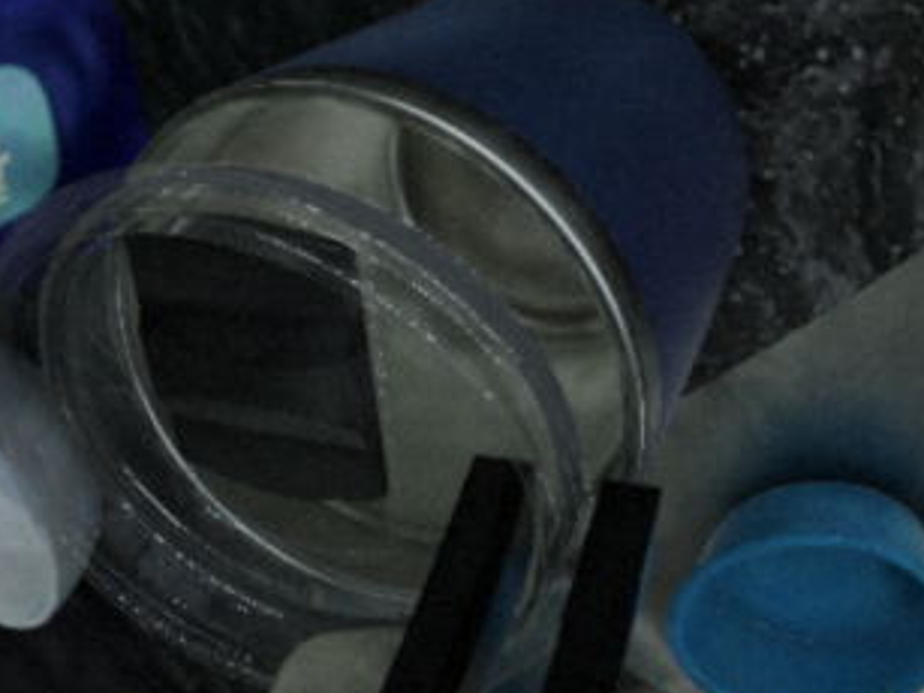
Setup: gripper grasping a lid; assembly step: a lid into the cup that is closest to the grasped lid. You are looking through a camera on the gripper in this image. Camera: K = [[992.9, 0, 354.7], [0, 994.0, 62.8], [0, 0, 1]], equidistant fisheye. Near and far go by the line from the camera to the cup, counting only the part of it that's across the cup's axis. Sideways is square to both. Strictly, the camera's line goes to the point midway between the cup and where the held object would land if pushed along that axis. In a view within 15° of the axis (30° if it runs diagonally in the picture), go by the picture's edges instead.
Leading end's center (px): [298, 419]
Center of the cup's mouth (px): [338, 382]
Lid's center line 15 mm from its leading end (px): [249, 487]
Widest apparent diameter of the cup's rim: 571 px
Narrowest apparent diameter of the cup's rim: 424 px
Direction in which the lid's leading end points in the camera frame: [0.38, -0.32, 0.87]
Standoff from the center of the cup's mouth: 6.8 mm
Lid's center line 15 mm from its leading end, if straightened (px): [237, 476]
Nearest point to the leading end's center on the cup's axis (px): [313, 406]
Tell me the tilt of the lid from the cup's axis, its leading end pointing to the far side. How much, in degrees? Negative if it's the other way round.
0
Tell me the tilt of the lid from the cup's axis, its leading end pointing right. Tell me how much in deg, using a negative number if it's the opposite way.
-8
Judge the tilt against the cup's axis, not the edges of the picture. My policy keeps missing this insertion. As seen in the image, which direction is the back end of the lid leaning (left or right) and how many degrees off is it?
Right, 8 degrees
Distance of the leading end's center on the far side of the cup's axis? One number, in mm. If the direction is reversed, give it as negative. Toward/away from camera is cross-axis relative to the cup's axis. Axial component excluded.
4.1
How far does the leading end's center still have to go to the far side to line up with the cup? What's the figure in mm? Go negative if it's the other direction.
-4.1
